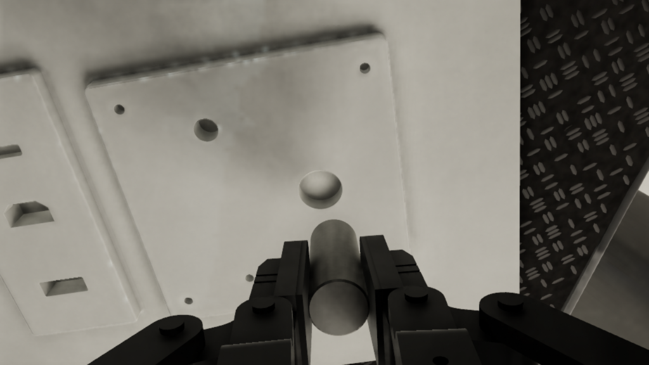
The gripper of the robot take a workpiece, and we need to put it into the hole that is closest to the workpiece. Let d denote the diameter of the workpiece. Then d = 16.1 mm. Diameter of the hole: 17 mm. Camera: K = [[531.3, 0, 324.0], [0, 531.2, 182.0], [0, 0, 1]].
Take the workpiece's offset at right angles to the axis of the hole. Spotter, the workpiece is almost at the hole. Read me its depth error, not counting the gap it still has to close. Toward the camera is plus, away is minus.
-3.8 mm

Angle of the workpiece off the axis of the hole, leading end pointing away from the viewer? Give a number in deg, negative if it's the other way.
13

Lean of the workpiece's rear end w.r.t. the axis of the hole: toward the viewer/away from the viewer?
Toward
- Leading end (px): (333, 240)
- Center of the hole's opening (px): (320, 190)
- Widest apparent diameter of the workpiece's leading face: 46 px
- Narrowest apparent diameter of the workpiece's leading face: 43 px
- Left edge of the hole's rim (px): (298, 190)
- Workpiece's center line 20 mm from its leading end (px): (335, 263)
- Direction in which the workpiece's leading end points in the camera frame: [-0.01, -0.25, 0.97]
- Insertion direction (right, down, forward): [-0.01, -0.46, 0.89]
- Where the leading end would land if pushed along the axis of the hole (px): (331, 198)
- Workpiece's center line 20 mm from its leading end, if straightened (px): (335, 276)
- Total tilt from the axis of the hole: 13°
